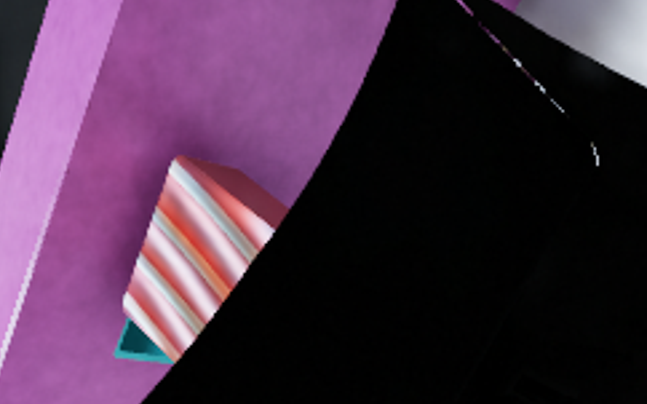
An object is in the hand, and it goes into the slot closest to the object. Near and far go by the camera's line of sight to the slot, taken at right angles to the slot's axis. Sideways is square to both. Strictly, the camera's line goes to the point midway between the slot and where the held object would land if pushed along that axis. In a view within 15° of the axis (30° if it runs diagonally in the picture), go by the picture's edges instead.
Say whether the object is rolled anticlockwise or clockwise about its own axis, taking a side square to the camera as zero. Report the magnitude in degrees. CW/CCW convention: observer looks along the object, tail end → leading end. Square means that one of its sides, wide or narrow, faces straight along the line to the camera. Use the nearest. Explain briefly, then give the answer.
Across its leading end, its midline runs from x=149, y=310 to x=206, y=157
Square to the camera, that would run from x=120, y=301 to x=232, y=173
So it's rolled about 27° anticlockwise
=> anticlockwise, 27°

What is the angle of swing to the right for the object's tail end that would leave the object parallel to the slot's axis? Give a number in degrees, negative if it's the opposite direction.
-5

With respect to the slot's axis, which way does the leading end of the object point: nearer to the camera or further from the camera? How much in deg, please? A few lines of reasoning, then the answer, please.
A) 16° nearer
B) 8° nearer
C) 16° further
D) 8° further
Leading end at x=176, y=237
10 mm back along its center line: x=217, y=273
If it were straight, that would be at x=207, y=271
The difference has a component of 8.3 px further from the camera
At about 5.86 px/mm, that's 8.3 / 5.86 = 1.4 mm
Its tail end leans asin(1.4 / 10) = 8° that way, so its leading end points nearer to the camera
=> B

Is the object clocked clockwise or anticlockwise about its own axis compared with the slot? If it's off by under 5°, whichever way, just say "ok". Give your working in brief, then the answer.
Across its leading end, its midline runs from x=149, y=310 to x=206, y=157
Matched to the slot, that would run from x=147, y=310 to x=208, y=158
So it's rolled about 2° anticlockwise
=> ok

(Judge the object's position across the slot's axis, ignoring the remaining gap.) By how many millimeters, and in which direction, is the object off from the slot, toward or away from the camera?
9.1 mm toward the camera

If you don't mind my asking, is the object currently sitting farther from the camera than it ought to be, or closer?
closer

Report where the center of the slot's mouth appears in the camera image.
x=180, y=286

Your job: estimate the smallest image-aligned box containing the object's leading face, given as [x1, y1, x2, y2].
[118, 149, 235, 311]

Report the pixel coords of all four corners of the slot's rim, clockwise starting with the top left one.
x=176, y=202, x=243, y=221, x=184, y=359, x=118, y=350

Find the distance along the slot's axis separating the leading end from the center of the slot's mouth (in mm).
2.5 mm

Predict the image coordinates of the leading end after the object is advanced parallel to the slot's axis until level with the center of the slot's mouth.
x=169, y=229
